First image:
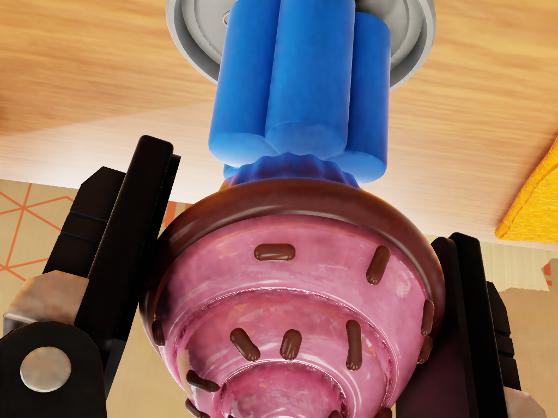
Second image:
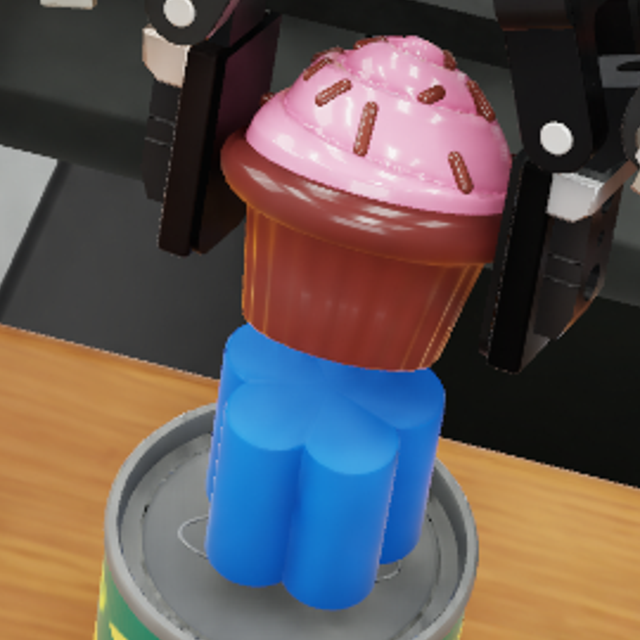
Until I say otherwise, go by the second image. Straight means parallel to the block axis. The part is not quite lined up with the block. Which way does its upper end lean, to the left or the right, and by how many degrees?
To the right, 5°
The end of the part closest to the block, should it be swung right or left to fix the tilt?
It should be swung right.
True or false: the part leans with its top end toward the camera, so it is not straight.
False
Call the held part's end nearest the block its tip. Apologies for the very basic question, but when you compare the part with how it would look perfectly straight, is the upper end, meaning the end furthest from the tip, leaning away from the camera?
Yes
